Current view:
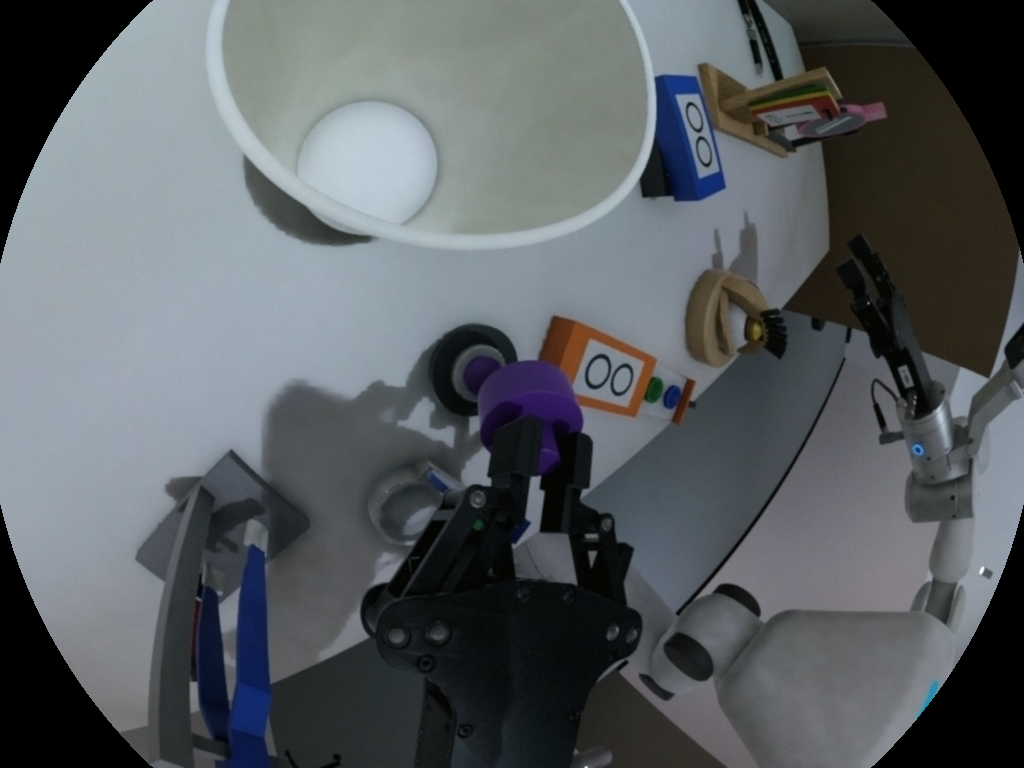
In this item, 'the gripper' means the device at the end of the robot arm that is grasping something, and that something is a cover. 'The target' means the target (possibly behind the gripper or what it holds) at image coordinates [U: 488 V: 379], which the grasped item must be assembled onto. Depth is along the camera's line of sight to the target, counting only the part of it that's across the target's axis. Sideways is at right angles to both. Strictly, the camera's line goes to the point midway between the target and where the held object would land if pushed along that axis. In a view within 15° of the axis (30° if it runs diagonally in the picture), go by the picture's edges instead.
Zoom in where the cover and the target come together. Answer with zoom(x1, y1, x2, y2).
zoom(450, 340, 640, 530)
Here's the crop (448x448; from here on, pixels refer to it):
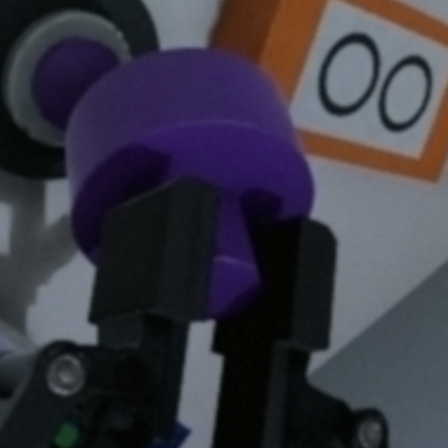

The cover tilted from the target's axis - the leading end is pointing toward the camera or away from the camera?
away

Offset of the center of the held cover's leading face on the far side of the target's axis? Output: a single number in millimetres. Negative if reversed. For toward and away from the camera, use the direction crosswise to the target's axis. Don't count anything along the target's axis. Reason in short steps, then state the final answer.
Leading end at [178, 138], target at [91, 92]
Gap along the axis ≈ 33.3 mm
Pushed straight on, it lands at [87, 83]
Its miss has a component of 8.3 px toward the camera
Scale that way ≈ 4.2 px/mm
Offset = 8.3 / 4.2 = 2.0 mm
=> -2.0

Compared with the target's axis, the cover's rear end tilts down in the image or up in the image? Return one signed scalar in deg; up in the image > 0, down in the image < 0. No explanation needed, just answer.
-30
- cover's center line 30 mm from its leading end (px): [207, 276]
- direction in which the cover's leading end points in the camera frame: [-0.11, -0.63, 0.77]
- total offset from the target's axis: 2.3 mm
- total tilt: 30 deg
